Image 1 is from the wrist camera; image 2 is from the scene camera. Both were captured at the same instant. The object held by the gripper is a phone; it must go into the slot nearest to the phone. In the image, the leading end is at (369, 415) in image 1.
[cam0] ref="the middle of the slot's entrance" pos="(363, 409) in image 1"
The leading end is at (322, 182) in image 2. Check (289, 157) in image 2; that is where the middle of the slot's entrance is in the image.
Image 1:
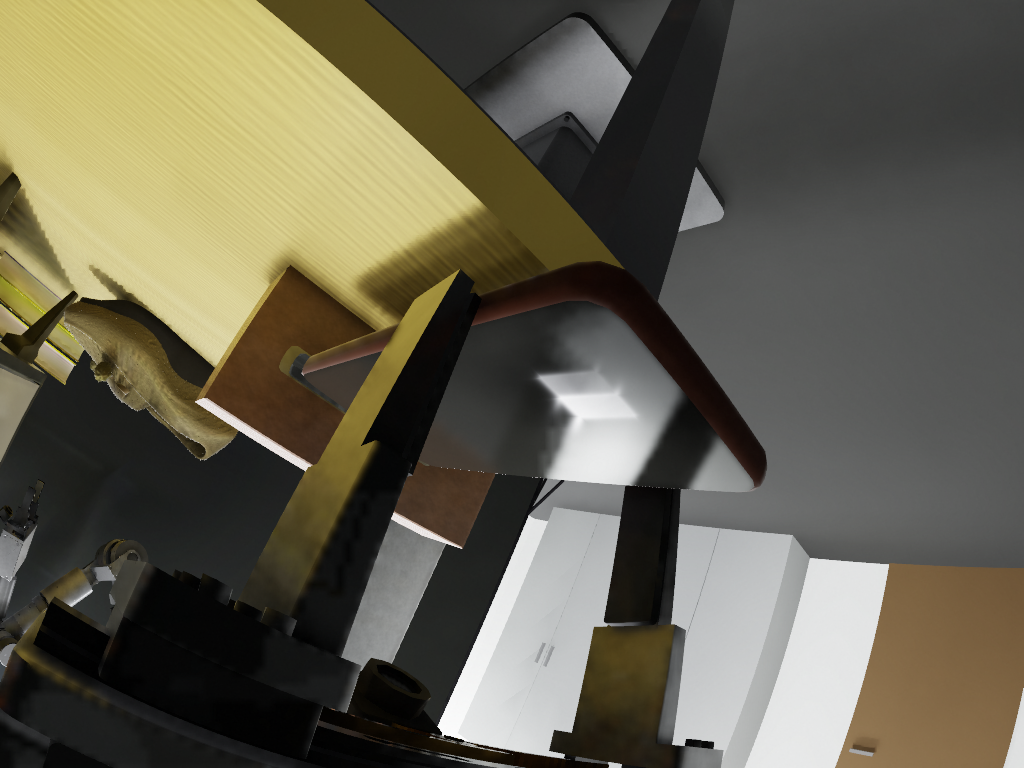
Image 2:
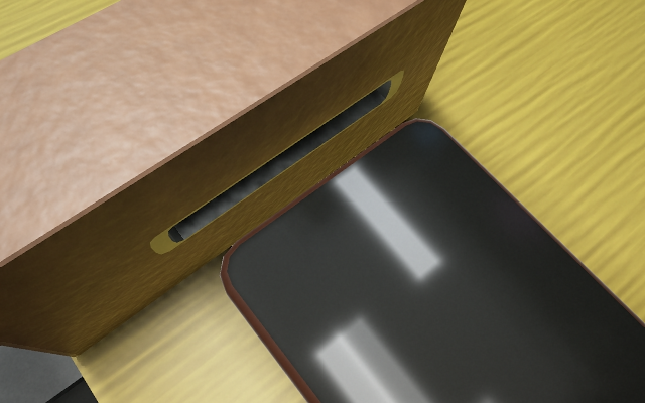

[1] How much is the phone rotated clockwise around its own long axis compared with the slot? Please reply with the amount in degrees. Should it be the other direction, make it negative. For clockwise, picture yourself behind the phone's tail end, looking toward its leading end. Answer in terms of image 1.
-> 2

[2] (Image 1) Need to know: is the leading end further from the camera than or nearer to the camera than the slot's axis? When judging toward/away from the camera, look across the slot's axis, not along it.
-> Nearer

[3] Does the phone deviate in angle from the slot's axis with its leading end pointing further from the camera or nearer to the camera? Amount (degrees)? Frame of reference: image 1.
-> 0°

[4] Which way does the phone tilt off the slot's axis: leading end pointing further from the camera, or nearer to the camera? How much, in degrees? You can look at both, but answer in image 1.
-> 0°
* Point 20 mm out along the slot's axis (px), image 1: (382, 408)
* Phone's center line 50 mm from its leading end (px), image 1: (428, 412)
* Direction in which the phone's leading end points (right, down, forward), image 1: [-0.64, 0.07, 0.77]
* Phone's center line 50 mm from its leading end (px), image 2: (456, 332)
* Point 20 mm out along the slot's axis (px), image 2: (335, 209)
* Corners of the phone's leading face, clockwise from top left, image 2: (217, 250), (413, 112), (406, 127), (221, 260)
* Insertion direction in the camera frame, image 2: [-0.63, -0.73, 0.26]
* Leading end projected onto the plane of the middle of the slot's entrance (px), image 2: (292, 148)
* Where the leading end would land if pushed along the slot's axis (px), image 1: (357, 415)

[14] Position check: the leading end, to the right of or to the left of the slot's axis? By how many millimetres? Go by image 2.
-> Right, 2.4 mm

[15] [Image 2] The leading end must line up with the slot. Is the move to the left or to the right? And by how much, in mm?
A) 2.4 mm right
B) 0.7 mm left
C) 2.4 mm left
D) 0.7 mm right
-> C
